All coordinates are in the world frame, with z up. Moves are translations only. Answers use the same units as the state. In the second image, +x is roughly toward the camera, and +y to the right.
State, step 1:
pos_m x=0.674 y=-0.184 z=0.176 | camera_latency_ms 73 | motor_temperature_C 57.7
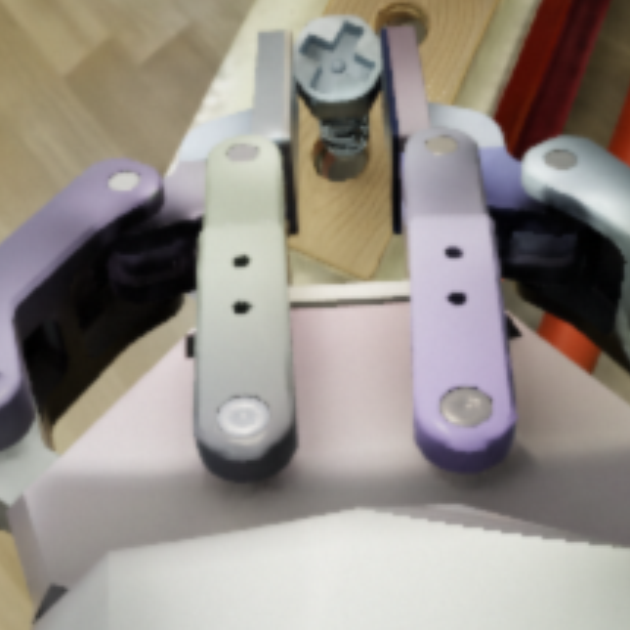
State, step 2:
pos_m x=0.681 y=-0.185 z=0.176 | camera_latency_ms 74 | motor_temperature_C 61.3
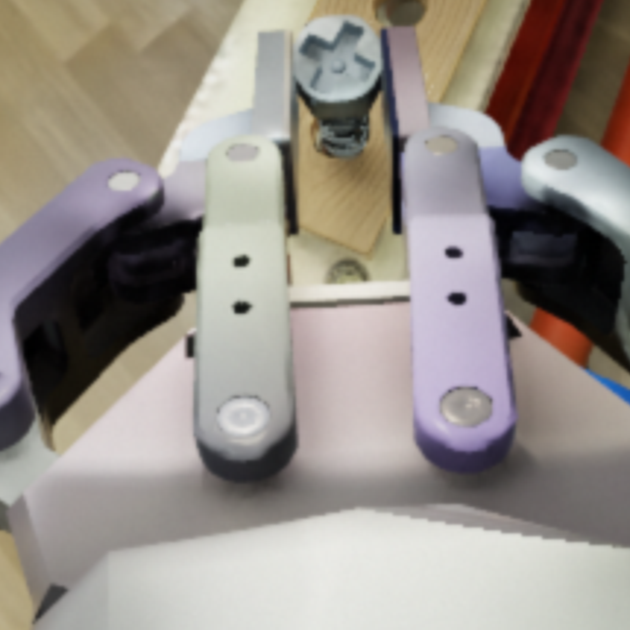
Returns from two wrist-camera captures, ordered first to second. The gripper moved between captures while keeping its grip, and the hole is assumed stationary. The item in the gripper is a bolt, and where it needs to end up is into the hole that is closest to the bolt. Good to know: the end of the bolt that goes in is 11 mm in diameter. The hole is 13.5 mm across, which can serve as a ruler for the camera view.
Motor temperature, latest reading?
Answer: 61.3 C
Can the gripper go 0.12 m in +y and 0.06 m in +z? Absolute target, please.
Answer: x=0.681 y=-0.065 z=0.236
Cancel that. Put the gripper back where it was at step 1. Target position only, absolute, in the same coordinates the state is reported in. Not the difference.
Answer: x=0.674 y=-0.184 z=0.176
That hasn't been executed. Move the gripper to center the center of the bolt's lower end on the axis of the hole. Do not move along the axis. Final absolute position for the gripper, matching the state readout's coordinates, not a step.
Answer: x=0.676 y=-0.187 z=0.176
